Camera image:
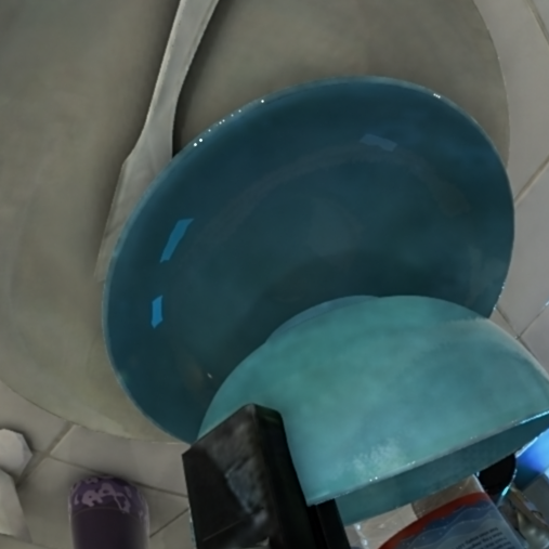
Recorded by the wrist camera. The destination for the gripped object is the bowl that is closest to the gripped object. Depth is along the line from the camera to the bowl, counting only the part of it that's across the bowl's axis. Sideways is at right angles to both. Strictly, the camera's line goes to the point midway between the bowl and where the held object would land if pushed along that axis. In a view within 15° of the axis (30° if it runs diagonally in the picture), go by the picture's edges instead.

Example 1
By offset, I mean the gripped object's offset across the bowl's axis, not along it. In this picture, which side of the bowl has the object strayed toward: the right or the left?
It has strayed toward the left.
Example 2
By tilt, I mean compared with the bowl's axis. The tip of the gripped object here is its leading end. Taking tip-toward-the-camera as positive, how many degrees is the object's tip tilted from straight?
14 degrees
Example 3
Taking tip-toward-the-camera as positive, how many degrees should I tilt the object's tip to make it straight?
-14 degrees
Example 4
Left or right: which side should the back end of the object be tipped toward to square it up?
Right
